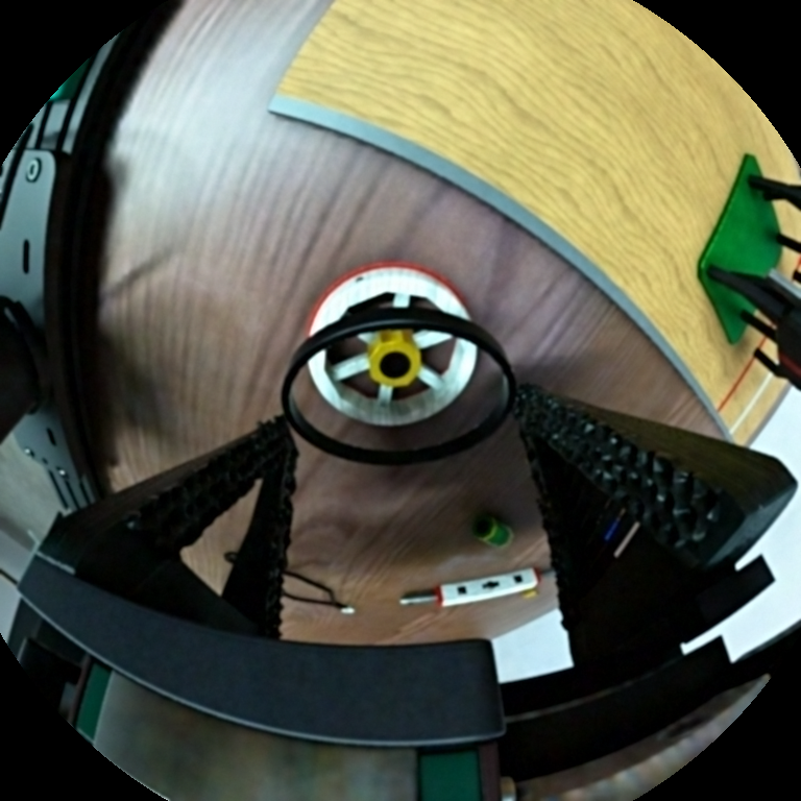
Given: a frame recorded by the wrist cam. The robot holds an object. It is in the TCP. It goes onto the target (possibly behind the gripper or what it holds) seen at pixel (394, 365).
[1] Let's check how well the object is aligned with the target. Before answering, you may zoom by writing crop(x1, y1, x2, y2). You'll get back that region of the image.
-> crop(240, 250, 550, 560)
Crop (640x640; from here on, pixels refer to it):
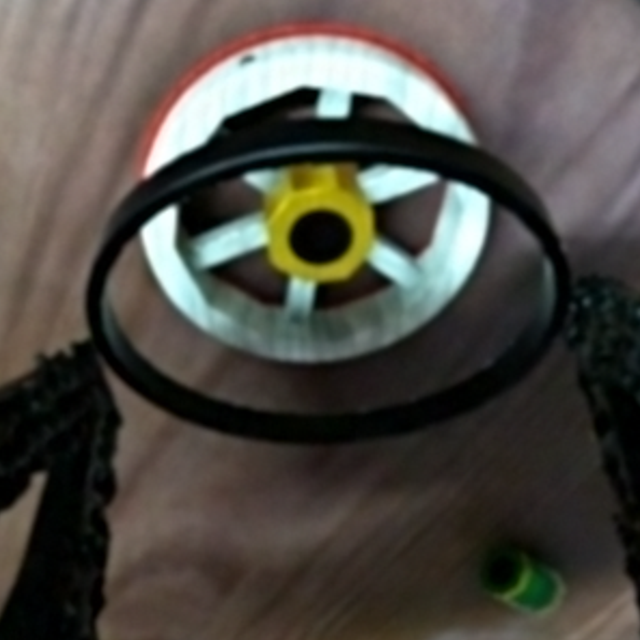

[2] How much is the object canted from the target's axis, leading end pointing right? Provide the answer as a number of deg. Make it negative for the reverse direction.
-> 5

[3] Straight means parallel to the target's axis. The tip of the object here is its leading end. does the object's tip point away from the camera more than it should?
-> no
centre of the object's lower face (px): [328, 308]
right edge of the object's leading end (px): [559, 285]
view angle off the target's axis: 30 degrees
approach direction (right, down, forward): [-0.10, -0.58, 0.81]
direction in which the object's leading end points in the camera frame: [-0.04, -0.80, 0.60]
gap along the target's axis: 20.9 mm
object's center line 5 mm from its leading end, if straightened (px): [332, 328]
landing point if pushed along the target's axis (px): [317, 240]
